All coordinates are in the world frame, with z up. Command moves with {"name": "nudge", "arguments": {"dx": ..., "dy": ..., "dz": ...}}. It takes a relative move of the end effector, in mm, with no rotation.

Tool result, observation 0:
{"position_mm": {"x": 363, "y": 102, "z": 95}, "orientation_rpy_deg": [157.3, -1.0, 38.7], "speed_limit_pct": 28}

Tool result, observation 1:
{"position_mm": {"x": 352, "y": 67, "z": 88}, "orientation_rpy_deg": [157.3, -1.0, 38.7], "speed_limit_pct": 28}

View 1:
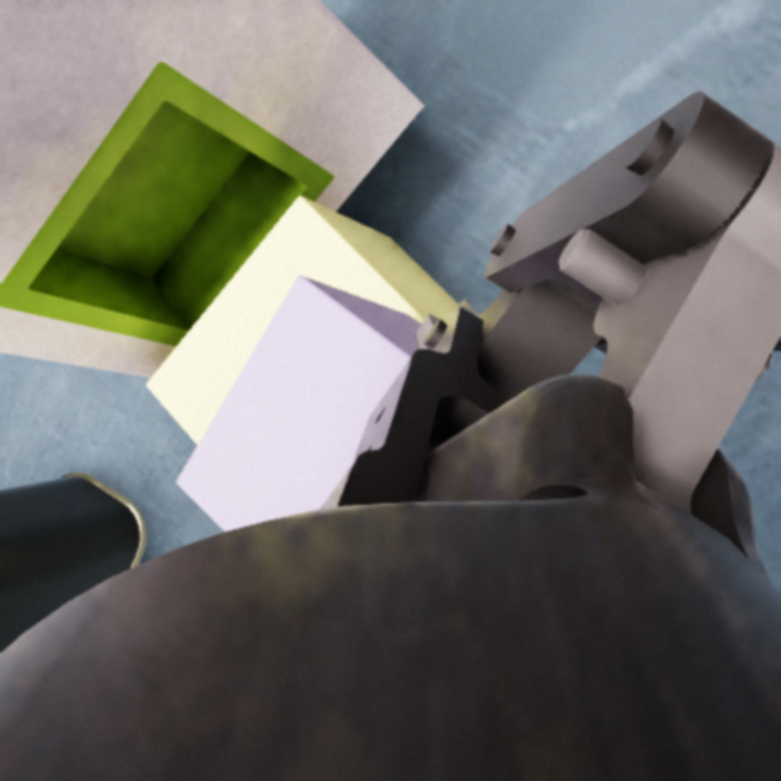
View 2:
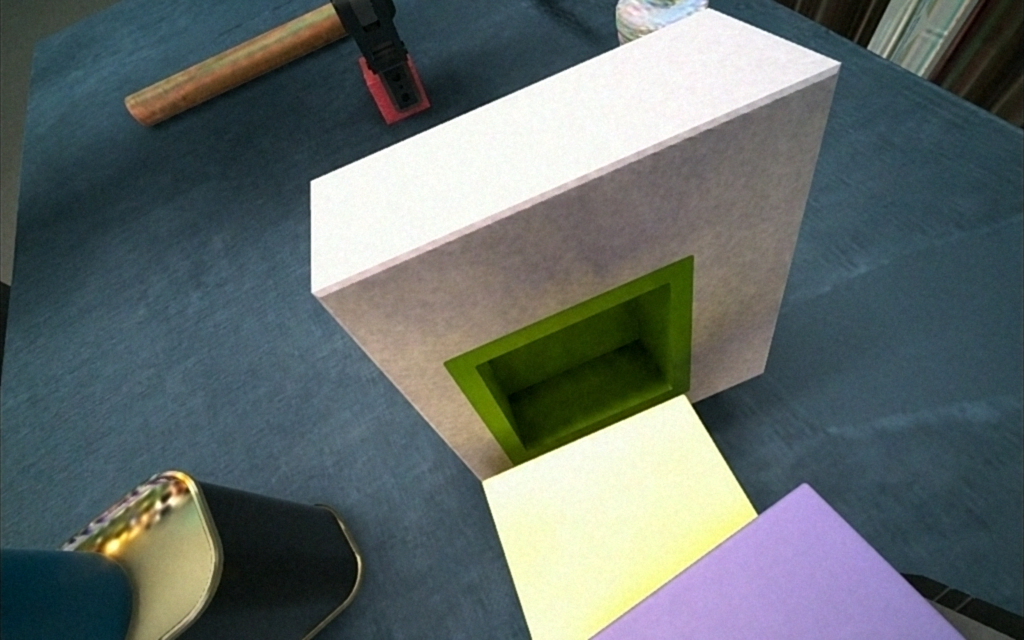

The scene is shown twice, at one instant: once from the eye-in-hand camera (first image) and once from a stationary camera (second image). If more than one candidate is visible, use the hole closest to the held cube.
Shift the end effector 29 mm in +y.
{"name": "nudge", "arguments": {"dx": 0, "dy": 29, "dz": 0}}
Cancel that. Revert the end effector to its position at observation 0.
{"name": "nudge", "arguments": {"dx": 11, "dy": 35, "dz": 7}}
